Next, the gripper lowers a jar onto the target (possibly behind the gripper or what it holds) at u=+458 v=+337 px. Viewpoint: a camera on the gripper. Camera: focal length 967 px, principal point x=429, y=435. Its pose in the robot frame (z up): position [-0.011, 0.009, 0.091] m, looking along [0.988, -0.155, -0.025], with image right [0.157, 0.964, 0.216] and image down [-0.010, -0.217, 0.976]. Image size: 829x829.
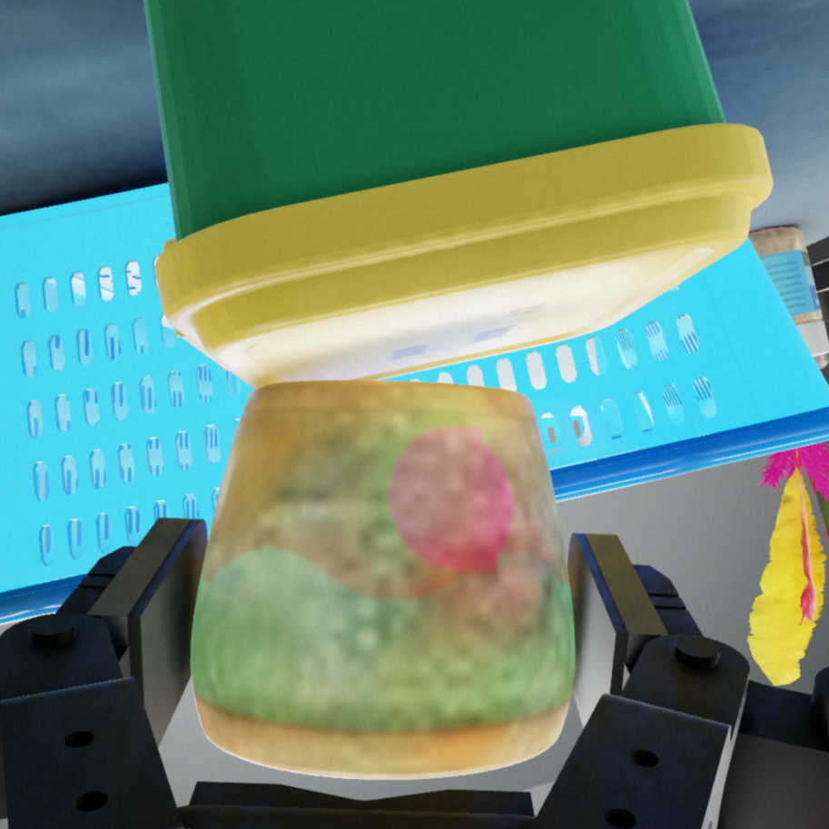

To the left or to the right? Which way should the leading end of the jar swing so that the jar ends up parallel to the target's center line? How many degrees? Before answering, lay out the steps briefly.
Leading end at x=391, y=392
50 mm back along its center line: x=383, y=707
If it were straight, that would be at x=458, y=699
The difference has a component of 75.2 px to the left
At about 6.3 px/mm, that's 75.2 / 6.3 = 11.9 mm
Its back end leans asin(11.9 / 50) = 14° that way, so its leading end points to the right
So: 14 degrees left

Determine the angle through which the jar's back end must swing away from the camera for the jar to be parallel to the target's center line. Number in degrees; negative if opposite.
+1

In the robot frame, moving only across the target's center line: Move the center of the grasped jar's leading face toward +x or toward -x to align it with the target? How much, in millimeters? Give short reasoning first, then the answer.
Move to the right ≈ 12.0 mm, along [0.15, 0.99, 0.00]
Move further from the camera ≈ -10.1 mm, along [0.99, -0.15, 0.00]
x: 12.0 × 0.15 + -10.1 × 0.99 = -8.2 mm
So: 8.2 mm -x

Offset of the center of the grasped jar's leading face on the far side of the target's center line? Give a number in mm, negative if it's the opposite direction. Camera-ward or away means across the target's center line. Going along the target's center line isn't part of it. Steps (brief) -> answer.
Leading end at x=391, y=392, target at x=458, y=337
Gap along the axis ≈ 5.0 mm
Pushed straight on, it lands at x=384, y=361
Its miss has a component of 7.4 px further from the camera
Scale that way ≈ 0.73 px/mm
Offset = 7.4 / 0.73 = 10.1 mm
So: +10.1

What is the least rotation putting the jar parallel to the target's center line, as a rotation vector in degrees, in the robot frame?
[-14, 3, 0]

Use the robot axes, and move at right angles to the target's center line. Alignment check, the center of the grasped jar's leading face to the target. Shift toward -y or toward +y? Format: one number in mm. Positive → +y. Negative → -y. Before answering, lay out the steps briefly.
Move to the right ≈ 12.0 mm, along [0.15, 0.99, 0.00]
Move further from the camera ≈ -10.1 mm, along [0.99, -0.15, 0.00]
y: 12.0 × 0.99 + -10.1 × -0.15 = 13.4 mm
So: +13.4

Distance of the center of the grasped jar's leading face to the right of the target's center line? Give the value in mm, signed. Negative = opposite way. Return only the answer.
-12.0

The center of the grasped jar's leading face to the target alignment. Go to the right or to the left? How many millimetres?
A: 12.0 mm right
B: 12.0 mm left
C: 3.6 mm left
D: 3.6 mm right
A

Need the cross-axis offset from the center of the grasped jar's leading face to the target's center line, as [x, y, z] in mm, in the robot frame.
[-8.2, 13.3, 0.0]

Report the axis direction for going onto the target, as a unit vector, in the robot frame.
[0.00, 0.00, -1.00]

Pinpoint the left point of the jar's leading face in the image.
x=251, y=389

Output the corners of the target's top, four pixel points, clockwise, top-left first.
x=186, y=346, x=790, y=220, x=603, y=332, x=268, y=404

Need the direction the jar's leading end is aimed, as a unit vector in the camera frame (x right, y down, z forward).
[0.02, -1.00, 0.04]
